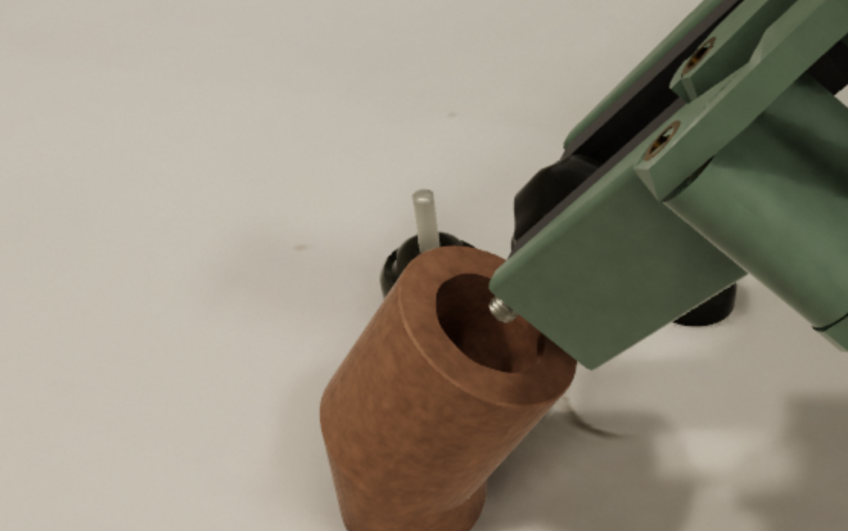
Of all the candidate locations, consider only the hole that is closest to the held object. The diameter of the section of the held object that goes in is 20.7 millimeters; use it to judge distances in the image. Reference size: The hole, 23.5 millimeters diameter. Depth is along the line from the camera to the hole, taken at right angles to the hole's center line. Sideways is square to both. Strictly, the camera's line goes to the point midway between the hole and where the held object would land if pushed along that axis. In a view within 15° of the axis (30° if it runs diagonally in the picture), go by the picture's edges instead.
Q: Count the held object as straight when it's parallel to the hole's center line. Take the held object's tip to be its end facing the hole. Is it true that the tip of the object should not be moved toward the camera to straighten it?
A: No
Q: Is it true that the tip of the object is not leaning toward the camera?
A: Yes
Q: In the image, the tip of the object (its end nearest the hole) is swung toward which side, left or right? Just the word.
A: left
